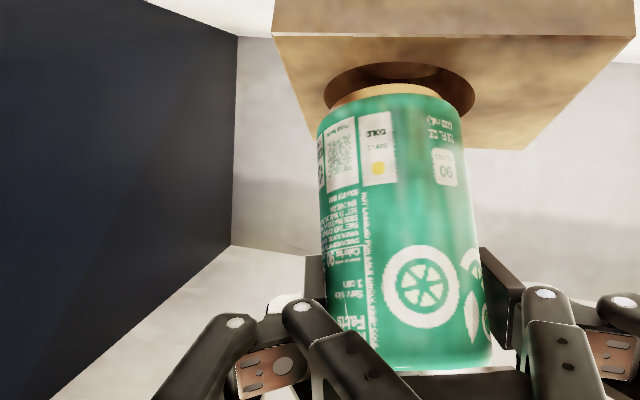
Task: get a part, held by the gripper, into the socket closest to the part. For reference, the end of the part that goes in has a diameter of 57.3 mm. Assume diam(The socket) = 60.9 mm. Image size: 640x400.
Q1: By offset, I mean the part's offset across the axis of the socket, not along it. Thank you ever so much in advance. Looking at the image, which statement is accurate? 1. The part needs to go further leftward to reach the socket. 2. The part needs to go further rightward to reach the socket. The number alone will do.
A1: 2
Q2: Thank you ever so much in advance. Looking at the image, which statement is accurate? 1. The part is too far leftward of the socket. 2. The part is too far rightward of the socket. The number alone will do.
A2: 1
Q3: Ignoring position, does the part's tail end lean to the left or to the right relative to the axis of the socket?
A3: Right
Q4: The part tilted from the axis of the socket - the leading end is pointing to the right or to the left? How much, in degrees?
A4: Left, 8 degrees
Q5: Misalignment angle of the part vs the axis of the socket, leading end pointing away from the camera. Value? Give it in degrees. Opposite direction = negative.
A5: 1
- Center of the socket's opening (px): [396, 102]
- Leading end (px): [384, 111]
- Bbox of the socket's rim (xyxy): [323, 61, 475, 131]
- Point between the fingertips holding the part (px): [392, 269]
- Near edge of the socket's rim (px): [400, 61]
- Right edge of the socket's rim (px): [473, 104]
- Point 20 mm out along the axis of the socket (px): [393, 147]
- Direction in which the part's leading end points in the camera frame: [-0.04, -0.97, 0.26]
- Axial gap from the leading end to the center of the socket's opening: 0.005 m
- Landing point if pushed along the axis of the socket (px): [385, 101]
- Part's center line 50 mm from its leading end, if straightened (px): [376, 231]
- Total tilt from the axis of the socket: 8 degrees
